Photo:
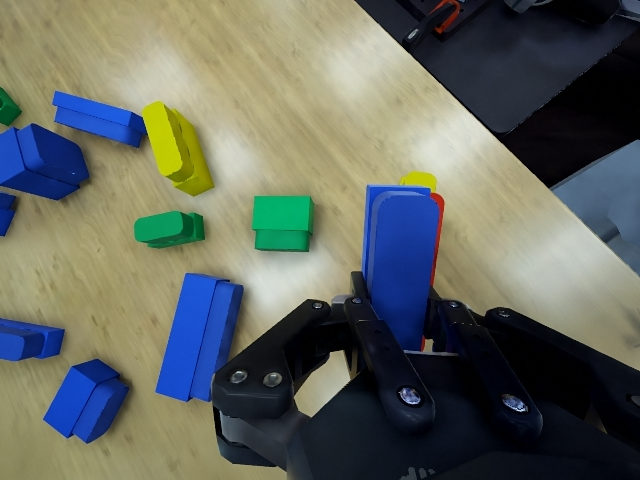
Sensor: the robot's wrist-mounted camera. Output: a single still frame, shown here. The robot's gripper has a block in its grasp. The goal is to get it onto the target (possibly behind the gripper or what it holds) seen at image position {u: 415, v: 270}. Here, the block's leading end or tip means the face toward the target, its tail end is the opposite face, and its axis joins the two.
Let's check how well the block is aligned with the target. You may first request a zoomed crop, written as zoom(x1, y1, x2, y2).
zoom(140, 50, 520, 430)
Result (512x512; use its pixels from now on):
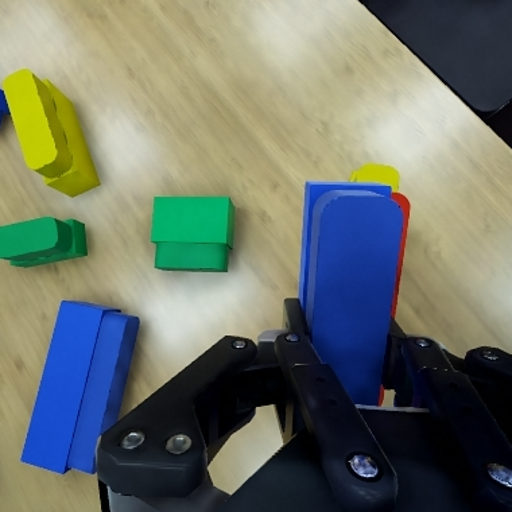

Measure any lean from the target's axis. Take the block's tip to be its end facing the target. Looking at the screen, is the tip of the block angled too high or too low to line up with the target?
Too high

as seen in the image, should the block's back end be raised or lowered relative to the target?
it should be raised.

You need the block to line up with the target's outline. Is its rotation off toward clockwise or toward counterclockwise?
It's off toward counterclockwise.

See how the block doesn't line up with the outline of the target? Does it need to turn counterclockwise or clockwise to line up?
clockwise

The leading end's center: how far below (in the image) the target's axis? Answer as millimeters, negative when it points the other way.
10

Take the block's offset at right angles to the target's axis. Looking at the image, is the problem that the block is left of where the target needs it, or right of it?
It's left of it.

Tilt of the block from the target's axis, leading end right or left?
Left

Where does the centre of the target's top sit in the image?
x=371, y=296

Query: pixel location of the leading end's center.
x=329, y=315

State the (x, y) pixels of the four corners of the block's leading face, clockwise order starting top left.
x=305, y=181, x=378, y=182, x=350, y=427, x=290, y=423

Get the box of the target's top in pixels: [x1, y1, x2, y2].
[330, 190, 410, 412]

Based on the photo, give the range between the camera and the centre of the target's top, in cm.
21.2 cm

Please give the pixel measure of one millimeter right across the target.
1.9

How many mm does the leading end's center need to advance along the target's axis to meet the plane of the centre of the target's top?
Hard to tell when looking along the axis: about 10 to 32 mm. A side view would help.

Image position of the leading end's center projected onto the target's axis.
x=383, y=294

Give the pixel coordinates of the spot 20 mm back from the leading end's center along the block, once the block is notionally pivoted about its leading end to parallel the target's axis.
x=334, y=316
